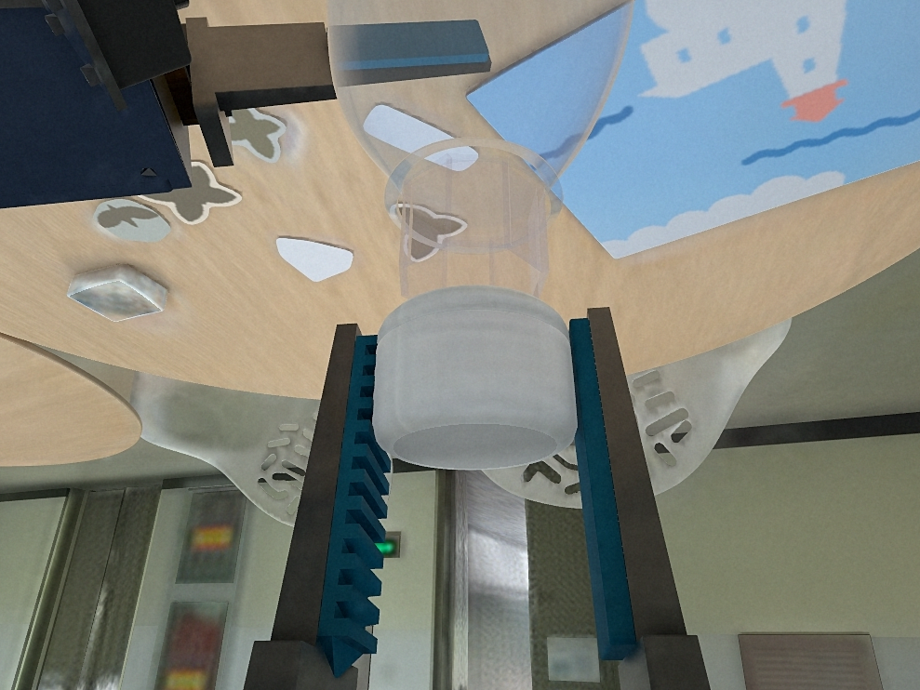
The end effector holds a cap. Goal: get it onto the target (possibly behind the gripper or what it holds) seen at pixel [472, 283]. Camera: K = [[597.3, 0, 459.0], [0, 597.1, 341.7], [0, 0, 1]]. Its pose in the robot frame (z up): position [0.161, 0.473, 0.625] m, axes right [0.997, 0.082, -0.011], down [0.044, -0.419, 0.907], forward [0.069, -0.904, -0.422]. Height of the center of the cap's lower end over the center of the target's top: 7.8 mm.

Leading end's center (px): [472, 327]
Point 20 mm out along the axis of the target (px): [472, 389]
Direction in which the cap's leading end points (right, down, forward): [-0.01, -0.90, 0.43]
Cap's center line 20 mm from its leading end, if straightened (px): [472, 438]
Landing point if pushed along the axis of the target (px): [472, 289]

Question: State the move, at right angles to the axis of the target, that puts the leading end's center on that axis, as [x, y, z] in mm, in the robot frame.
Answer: [-0.2, 1.9, 0.0]

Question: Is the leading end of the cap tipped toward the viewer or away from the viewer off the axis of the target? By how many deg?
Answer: Away, 1°

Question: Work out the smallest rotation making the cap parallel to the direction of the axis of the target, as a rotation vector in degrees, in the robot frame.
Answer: [1, -1, 0]

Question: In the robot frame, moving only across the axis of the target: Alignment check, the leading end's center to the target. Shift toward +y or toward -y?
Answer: +y

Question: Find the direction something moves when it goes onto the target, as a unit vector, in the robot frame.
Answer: [0.00, 0.00, -1.00]

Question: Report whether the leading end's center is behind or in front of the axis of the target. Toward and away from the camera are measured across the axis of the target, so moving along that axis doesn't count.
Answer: Behind

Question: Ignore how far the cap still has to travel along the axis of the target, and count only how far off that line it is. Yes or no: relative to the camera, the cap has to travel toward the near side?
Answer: Yes
